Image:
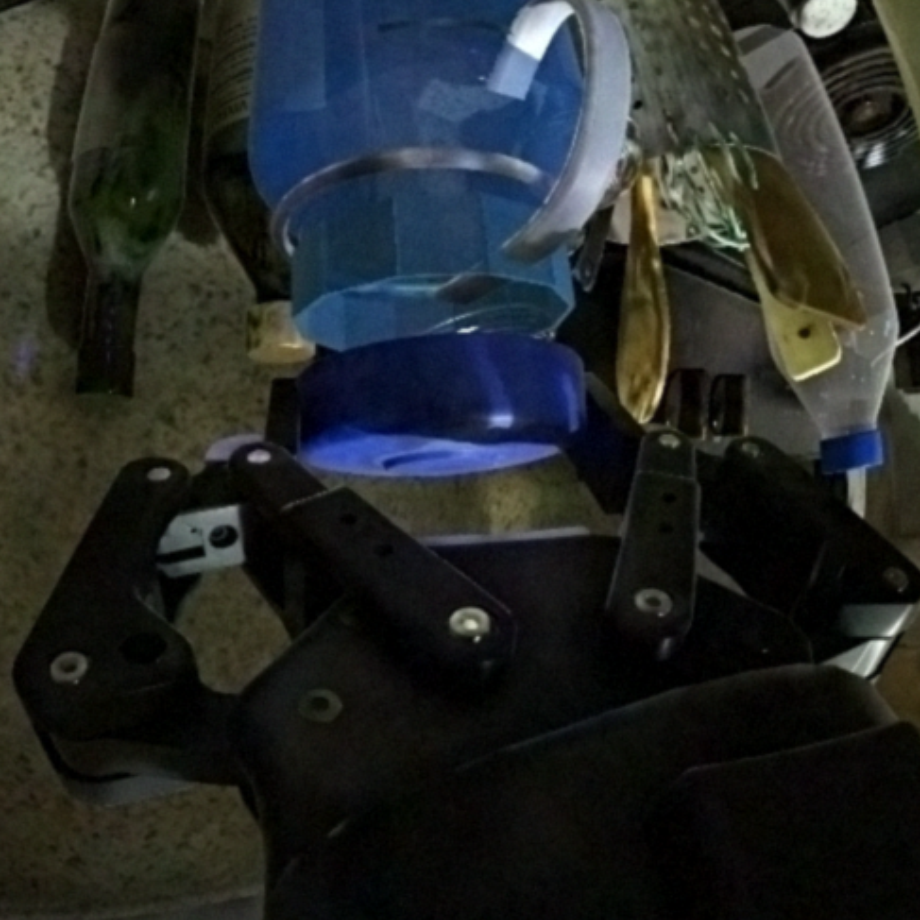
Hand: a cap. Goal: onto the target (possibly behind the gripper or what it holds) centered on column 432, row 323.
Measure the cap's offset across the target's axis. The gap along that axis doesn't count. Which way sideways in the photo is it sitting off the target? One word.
right
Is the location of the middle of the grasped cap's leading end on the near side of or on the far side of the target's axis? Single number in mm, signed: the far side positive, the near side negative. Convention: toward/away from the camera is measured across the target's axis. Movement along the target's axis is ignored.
15
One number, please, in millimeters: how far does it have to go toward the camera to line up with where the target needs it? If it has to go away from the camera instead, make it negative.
+15 mm
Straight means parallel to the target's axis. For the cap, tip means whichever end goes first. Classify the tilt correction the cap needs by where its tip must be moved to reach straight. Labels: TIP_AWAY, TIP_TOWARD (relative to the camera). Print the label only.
TIP_TOWARD
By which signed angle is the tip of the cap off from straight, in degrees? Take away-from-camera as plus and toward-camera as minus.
+4.7°
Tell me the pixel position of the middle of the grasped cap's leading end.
[440, 378]
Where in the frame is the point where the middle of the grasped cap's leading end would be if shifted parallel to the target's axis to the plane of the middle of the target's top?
[437, 339]
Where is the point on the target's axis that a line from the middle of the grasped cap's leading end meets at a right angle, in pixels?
[435, 366]
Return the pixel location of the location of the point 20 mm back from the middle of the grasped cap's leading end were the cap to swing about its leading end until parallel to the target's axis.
[444, 456]
